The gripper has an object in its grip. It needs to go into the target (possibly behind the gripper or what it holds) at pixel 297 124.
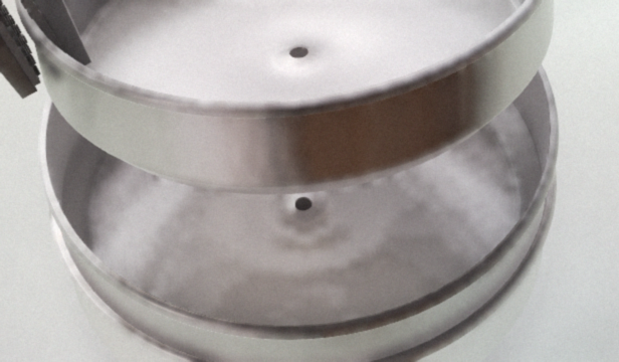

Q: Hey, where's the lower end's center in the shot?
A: [299, 57]
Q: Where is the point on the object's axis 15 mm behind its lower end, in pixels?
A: [294, 15]
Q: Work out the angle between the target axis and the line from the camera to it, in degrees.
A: 43
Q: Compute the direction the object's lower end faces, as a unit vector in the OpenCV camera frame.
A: [0.09, 0.78, 0.62]
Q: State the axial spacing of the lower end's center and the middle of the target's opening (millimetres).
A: 21.8
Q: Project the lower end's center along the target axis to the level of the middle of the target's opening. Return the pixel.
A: [303, 107]
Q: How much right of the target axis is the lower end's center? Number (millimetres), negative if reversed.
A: 2.1
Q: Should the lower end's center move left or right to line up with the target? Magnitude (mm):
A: 2.1 mm left
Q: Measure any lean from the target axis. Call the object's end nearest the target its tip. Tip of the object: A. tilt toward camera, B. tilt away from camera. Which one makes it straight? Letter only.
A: B
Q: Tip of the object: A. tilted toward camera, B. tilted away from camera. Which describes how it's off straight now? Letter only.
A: A
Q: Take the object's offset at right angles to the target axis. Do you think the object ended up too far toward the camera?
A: No
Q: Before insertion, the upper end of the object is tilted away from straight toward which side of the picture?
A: Left
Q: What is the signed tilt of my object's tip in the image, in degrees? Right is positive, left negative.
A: 2°
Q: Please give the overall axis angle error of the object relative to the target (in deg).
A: 11
